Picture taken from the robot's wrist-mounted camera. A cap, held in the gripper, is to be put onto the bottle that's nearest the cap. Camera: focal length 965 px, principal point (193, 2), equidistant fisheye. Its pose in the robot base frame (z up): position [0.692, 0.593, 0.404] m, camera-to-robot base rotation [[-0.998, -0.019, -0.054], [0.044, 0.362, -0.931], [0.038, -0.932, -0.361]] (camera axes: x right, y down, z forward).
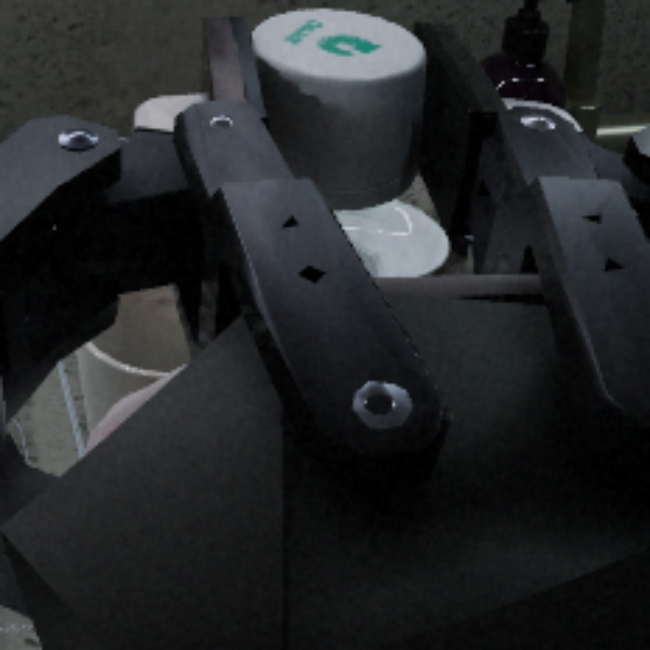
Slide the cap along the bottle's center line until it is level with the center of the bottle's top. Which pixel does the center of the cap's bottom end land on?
(316, 233)
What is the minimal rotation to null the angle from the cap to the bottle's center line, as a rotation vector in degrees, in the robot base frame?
[1, 0, 0]
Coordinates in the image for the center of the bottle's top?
(314, 272)
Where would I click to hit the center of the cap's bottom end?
(325, 160)
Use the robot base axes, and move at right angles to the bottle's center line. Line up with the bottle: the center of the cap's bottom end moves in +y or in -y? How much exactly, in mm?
+y, 11.9 mm
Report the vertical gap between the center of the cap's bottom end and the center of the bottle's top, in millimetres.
15.6 mm
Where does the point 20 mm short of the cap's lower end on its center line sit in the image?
(336, 58)
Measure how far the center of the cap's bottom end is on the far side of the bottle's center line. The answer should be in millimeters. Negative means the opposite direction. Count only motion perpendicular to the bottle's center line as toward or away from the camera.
12.1
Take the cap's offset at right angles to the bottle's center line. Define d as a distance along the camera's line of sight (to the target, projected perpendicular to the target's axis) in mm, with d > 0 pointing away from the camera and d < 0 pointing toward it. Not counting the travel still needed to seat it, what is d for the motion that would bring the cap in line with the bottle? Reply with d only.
-12.1
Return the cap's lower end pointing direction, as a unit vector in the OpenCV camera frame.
[-0.04, 0.92, 0.38]
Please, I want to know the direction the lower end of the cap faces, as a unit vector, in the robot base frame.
[0.00, -0.02, -1.00]
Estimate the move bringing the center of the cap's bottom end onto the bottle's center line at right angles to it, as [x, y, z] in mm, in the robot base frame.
[2.2, 11.9, 0.0]
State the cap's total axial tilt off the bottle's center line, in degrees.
1.1 degrees
